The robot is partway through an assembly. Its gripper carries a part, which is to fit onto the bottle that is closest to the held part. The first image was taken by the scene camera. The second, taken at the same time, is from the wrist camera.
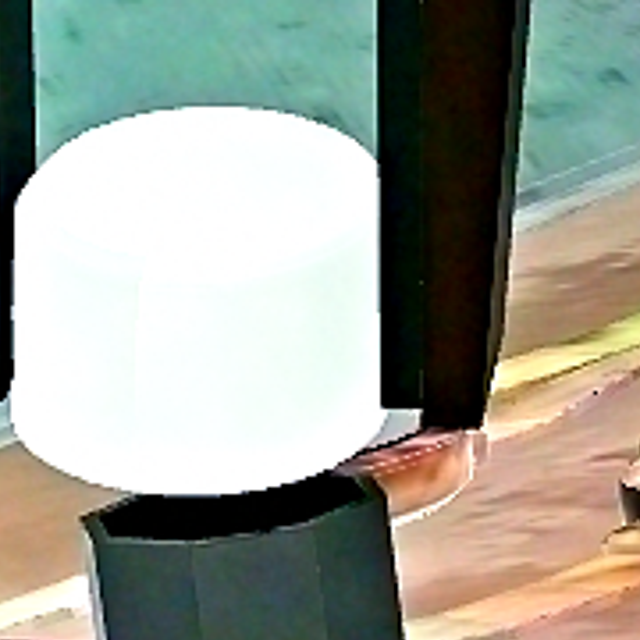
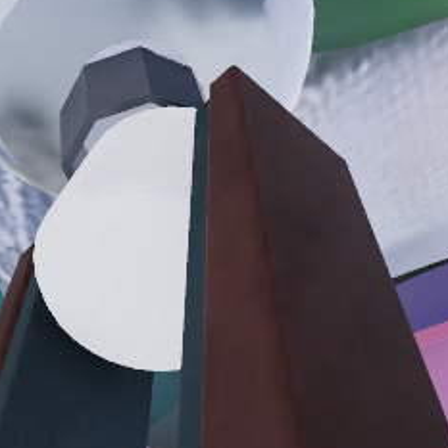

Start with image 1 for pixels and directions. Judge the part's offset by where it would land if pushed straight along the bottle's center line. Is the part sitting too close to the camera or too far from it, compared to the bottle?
Too far

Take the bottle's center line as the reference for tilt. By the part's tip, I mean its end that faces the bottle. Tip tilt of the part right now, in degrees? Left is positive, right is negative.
+6°

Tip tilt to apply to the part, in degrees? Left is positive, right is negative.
-6°

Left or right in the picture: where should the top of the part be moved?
Left

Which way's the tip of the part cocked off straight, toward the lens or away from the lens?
Away

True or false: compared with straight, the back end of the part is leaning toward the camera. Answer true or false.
true

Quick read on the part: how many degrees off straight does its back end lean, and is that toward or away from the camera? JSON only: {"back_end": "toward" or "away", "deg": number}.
{"back_end": "toward", "deg": 17}

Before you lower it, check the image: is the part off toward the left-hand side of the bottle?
Yes

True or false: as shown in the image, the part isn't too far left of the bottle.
False
